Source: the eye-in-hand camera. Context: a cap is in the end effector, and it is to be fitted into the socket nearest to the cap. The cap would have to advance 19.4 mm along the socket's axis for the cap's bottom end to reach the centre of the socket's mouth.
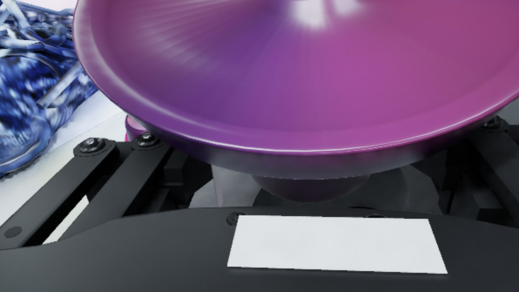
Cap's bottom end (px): (309, 144)
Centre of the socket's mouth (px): (325, 198)
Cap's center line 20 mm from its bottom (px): (308, 87)
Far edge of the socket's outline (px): (310, 154)
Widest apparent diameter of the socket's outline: 163 px
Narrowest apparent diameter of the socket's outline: 111 px
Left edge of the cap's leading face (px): (241, 158)
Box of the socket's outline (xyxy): [250, 148, 409, 265]
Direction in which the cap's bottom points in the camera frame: [0.07, 0.61, 0.79]
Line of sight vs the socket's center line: 48 degrees
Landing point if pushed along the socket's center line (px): (326, 196)

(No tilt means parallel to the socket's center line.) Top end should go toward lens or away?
away

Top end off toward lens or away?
toward

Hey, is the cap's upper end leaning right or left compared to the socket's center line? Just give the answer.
Right

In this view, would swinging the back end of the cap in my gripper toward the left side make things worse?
No

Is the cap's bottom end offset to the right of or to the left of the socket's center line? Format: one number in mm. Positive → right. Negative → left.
0.6
